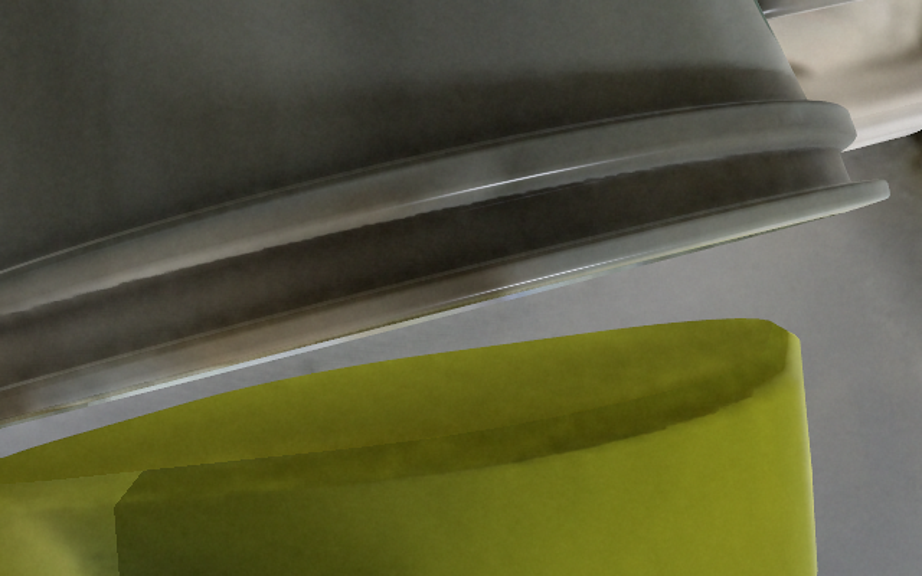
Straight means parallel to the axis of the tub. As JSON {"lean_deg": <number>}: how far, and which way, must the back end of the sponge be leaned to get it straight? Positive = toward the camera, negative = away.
{"lean_deg": 2}
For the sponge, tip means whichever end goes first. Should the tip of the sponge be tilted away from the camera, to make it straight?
Yes
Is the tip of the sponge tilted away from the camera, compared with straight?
No
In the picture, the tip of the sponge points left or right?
right
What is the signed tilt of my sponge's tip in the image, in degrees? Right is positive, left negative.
5°
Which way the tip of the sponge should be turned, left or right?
It should be turned to the left.
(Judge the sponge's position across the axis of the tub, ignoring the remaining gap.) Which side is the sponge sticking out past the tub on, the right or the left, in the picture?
left
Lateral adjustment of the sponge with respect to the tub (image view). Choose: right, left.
Right
